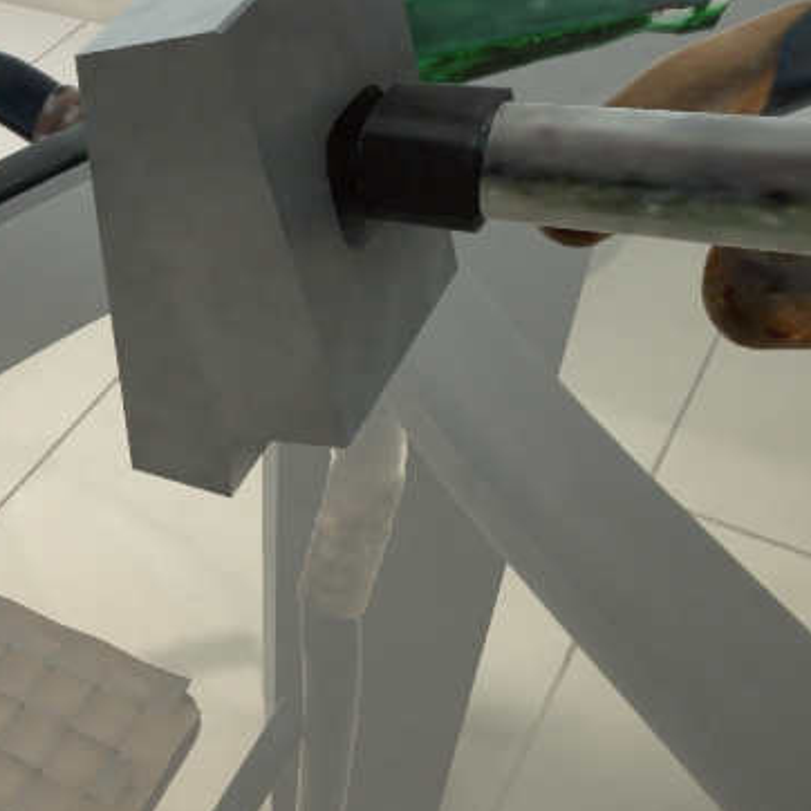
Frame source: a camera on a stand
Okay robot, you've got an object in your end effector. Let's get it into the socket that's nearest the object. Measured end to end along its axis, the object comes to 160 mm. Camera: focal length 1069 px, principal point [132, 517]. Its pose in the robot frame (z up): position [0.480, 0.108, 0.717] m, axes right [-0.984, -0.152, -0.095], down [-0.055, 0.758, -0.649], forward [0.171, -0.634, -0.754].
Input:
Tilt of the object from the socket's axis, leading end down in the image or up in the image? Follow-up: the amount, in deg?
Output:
9° up
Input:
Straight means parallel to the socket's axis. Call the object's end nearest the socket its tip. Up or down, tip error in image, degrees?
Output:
Up 9°
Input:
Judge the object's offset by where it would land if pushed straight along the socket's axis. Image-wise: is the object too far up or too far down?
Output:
Too far up
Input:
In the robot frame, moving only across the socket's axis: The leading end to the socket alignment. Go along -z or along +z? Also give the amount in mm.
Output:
2 mm -z
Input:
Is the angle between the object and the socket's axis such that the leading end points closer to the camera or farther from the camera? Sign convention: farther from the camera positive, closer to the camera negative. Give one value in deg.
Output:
-6
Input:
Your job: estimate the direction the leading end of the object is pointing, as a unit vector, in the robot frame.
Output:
[0.93, -0.35, -0.12]
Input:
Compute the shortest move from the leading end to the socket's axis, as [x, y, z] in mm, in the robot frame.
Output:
[-0.5, 0.3, -1.9]
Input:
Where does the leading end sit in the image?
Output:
[375, 151]
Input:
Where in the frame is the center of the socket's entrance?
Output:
[365, 168]
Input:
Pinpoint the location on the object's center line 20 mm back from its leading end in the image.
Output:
[547, 165]
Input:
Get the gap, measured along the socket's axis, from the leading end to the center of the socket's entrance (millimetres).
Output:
2
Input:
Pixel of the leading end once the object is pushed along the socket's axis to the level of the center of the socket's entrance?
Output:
[361, 152]
